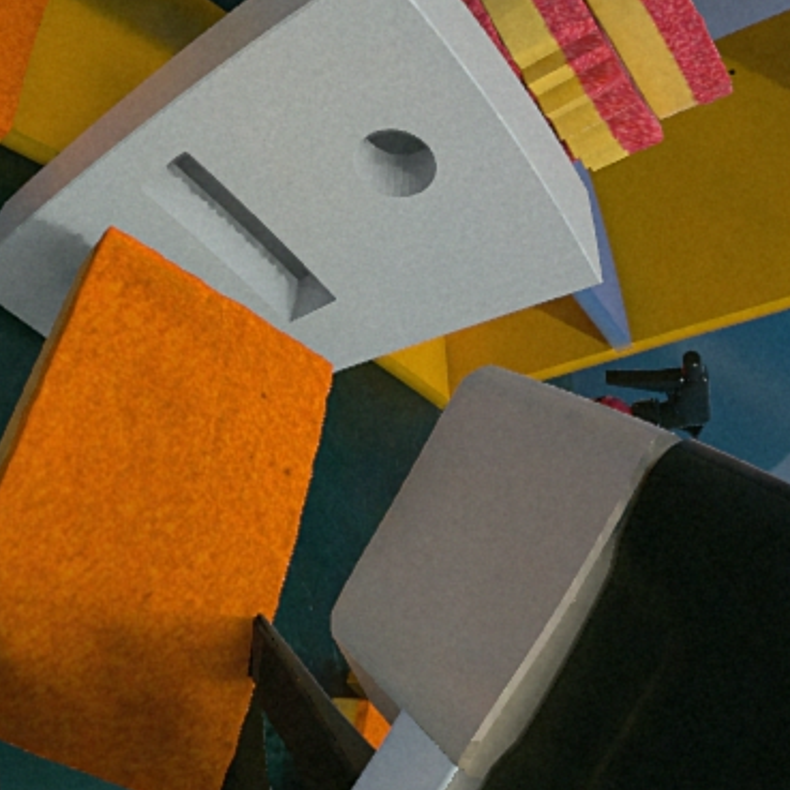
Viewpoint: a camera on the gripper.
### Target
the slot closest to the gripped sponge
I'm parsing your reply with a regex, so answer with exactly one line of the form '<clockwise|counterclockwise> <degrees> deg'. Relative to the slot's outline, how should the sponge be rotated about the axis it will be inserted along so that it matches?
clockwise 11 deg
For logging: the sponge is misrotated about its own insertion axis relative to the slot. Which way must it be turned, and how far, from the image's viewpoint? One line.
clockwise 11 degrees
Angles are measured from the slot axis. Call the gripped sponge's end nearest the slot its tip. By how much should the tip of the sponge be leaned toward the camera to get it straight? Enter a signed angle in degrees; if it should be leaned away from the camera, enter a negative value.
-3°
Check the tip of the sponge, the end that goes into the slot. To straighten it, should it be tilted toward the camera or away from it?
Away from it
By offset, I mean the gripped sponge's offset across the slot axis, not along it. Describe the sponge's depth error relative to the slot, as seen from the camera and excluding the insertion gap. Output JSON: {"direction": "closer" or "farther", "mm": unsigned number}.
{"direction": "closer", "mm": 16.7}
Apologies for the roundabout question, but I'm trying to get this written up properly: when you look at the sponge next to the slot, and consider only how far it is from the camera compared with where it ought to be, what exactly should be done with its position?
Move it farther from the camera
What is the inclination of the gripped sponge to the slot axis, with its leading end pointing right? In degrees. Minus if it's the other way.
0
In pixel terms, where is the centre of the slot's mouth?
(242, 243)
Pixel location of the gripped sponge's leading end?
(211, 311)
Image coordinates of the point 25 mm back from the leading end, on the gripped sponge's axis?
(185, 390)
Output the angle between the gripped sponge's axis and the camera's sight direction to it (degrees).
52
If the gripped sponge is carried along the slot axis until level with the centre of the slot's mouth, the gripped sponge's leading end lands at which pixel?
(245, 201)
